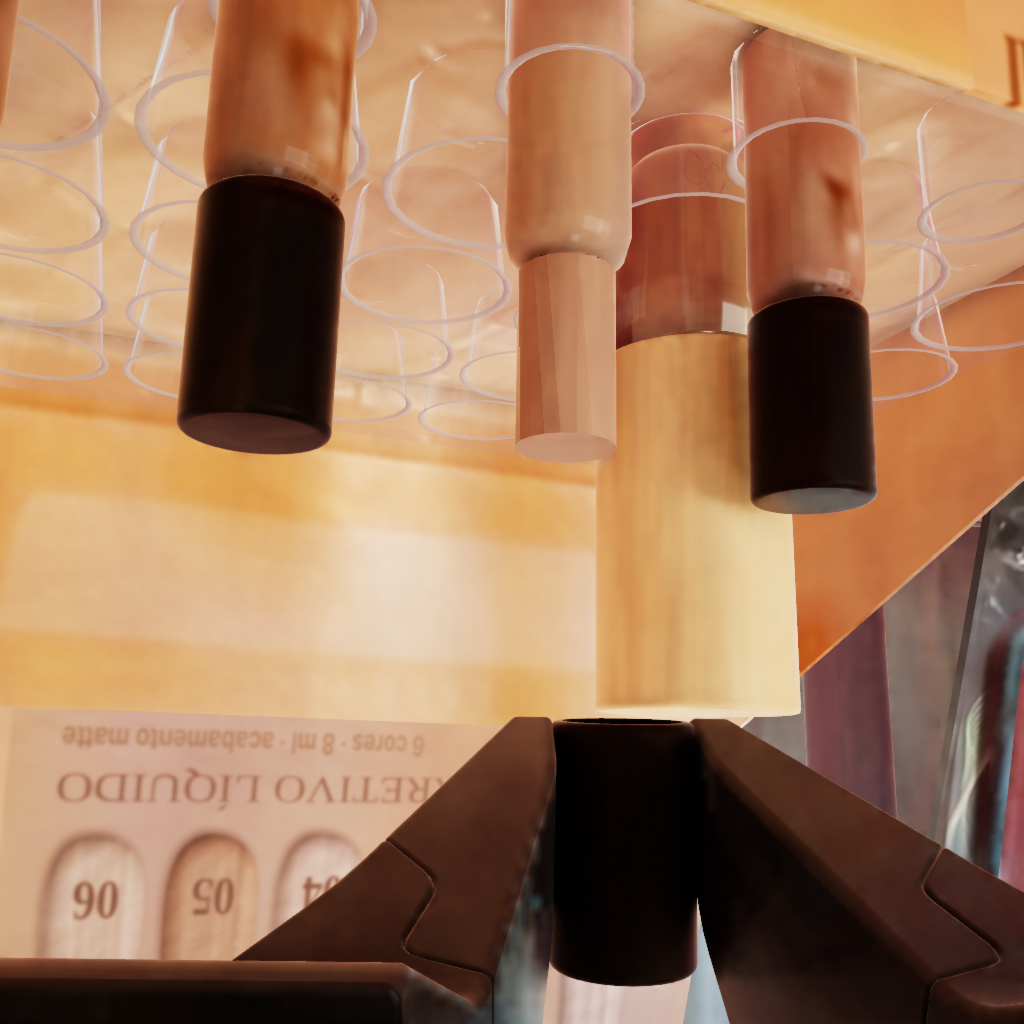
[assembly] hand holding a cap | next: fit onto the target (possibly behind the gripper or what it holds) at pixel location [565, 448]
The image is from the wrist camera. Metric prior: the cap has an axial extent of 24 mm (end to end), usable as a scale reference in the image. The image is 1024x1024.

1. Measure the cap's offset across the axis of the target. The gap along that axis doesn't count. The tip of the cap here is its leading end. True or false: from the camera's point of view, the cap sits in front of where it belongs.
False

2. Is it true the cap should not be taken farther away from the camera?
Yes

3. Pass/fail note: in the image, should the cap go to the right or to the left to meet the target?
To the left

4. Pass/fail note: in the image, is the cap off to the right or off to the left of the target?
Off to the right

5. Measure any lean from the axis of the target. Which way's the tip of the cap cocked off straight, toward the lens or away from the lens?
Toward

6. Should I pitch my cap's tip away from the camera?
Yes.

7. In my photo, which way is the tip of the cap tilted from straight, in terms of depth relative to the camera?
Toward the camera
